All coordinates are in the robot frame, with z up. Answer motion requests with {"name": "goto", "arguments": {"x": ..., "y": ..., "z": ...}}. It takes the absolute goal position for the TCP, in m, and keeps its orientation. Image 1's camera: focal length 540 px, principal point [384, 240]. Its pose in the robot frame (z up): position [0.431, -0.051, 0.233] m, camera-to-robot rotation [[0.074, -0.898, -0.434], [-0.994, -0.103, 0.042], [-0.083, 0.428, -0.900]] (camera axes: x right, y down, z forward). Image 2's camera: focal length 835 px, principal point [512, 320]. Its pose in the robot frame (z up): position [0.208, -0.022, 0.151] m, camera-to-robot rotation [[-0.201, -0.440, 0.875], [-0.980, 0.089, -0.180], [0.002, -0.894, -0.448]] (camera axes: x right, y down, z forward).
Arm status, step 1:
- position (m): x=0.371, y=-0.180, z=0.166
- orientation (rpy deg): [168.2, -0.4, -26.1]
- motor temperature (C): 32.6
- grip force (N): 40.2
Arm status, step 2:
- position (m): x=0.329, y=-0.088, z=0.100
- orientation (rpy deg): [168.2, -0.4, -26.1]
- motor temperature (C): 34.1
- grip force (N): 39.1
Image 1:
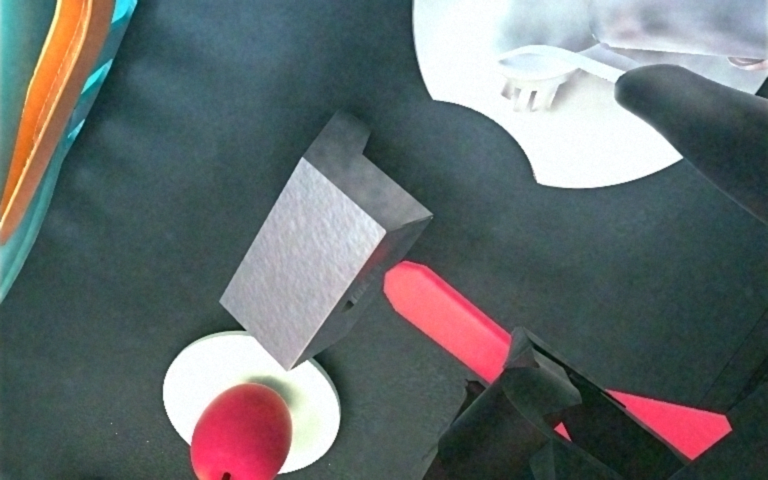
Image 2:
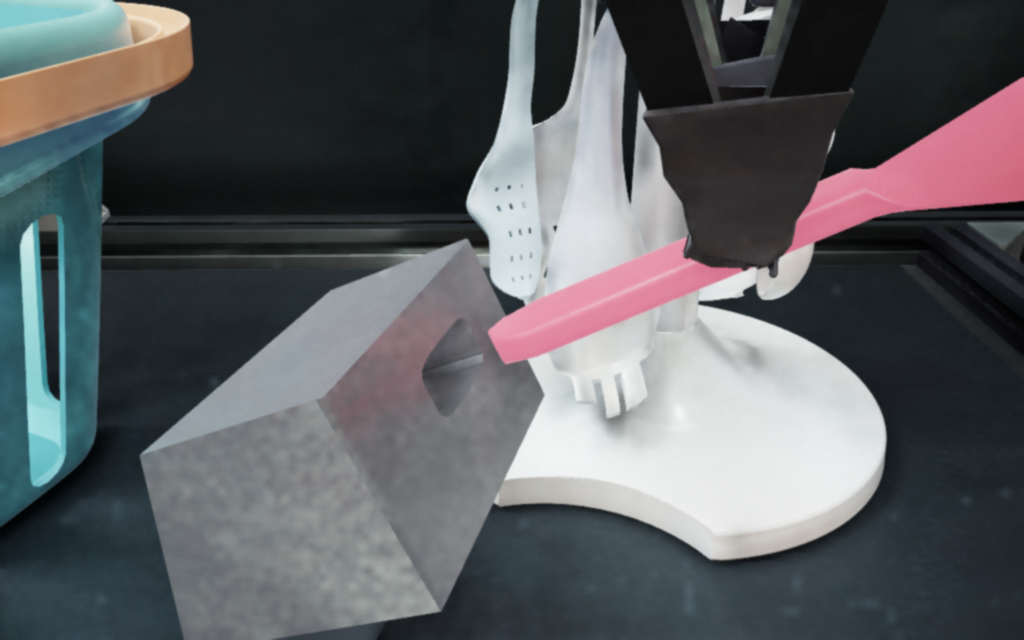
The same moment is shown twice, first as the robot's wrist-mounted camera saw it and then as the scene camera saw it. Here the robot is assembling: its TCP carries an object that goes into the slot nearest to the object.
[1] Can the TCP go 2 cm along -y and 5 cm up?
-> {"name": "goto", "arguments": {"x": 0.329, "y": -0.108, "z": 0.150}}

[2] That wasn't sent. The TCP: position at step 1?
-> x=0.371, y=-0.180, z=0.166

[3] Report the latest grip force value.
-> 39.1 N

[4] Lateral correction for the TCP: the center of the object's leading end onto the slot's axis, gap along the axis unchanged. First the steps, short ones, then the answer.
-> Now at x=0.329, y=-0.088, z=0.100
Move by x=-0.009, y=0.006, z=0.002
x: 0.329 - 0.009 = 0.320
y: -0.088 + 0.006 = -0.082
z: 0.100 + 0.002 = 0.102
Answer: {"name": "goto", "arguments": {"x": 0.320, "y": -0.082, "z": 0.102}}
